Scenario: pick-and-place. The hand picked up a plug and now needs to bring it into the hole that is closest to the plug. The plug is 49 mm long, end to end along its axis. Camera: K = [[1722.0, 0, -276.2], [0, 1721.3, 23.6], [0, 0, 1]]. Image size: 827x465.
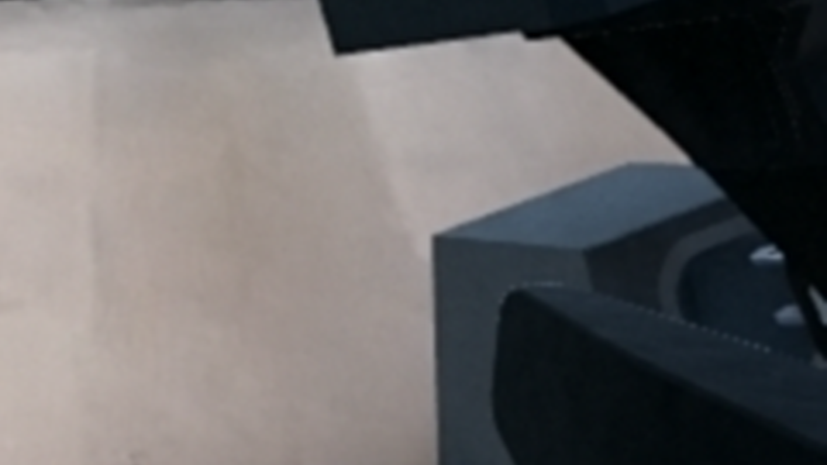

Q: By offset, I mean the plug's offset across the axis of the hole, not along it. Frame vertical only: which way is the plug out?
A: Toward the top

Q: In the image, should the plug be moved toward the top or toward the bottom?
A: Bottom

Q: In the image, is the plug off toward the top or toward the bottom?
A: Top

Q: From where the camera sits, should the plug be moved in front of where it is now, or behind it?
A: behind

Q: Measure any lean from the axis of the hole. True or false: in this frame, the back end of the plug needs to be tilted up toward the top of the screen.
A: False
